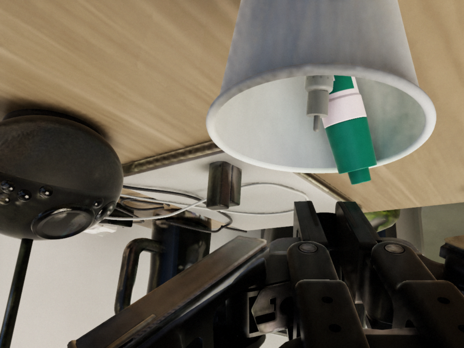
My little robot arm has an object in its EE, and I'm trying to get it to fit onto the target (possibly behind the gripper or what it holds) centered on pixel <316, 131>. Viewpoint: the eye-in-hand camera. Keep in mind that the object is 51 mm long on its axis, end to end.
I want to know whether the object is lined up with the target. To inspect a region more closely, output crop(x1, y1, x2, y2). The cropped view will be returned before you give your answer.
crop(230, 90, 400, 260)
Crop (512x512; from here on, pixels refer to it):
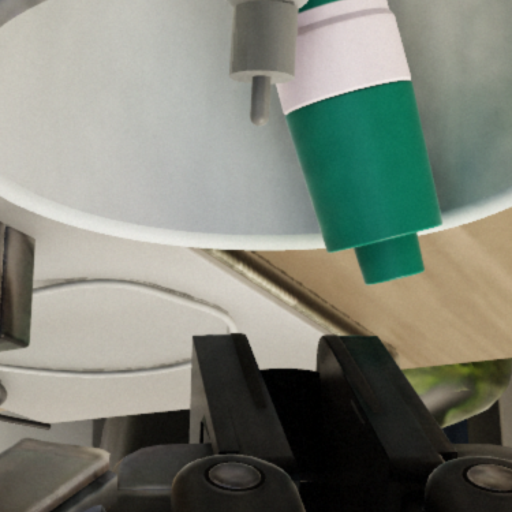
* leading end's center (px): [277, 378]
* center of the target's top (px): [259, 123]
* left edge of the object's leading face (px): [229, 380]
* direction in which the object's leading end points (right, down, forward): [0.01, -0.95, 0.31]
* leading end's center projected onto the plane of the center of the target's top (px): [273, 137]
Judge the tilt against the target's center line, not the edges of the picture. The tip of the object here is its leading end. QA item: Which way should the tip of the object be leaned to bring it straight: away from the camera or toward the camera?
The tip should be leaned 2° away from the camera.
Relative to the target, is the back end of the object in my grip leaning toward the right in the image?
Yes
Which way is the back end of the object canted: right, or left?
It's canted right.
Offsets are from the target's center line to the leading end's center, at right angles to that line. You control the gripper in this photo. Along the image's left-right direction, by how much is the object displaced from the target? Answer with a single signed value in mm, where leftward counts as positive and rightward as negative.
-1.8 mm
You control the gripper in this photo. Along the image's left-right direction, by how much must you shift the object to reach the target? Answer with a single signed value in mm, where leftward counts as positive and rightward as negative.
+1.8 mm
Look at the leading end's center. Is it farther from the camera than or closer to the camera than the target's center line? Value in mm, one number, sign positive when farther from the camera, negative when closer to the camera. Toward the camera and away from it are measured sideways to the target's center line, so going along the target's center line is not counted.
4.3
